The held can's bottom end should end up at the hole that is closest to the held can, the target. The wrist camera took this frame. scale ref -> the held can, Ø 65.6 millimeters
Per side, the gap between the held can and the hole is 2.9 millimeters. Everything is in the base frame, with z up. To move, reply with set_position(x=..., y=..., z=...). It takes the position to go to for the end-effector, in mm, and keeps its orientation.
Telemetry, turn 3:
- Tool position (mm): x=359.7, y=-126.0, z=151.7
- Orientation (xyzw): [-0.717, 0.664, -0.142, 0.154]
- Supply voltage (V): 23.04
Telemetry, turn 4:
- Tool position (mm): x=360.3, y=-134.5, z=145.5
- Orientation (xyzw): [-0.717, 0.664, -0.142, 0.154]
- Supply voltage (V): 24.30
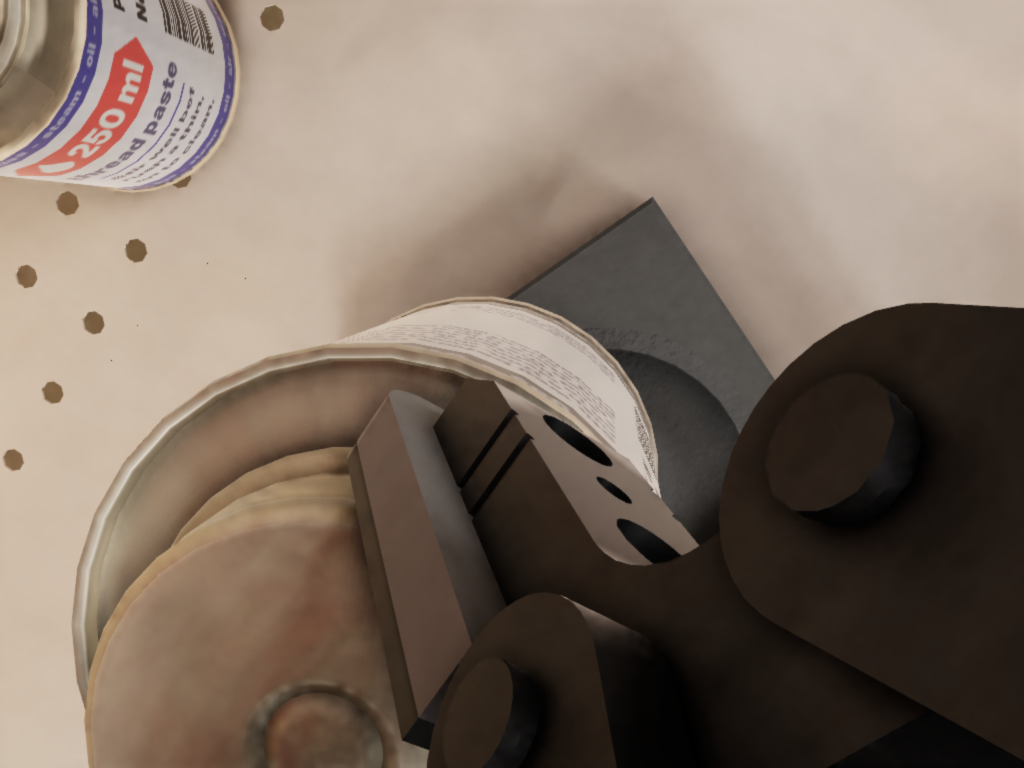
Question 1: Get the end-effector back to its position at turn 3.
set_position(x=359.7, y=-126.0, z=151.7)
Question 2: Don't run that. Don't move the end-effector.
set_position(x=360.3, y=-134.5, z=145.5)
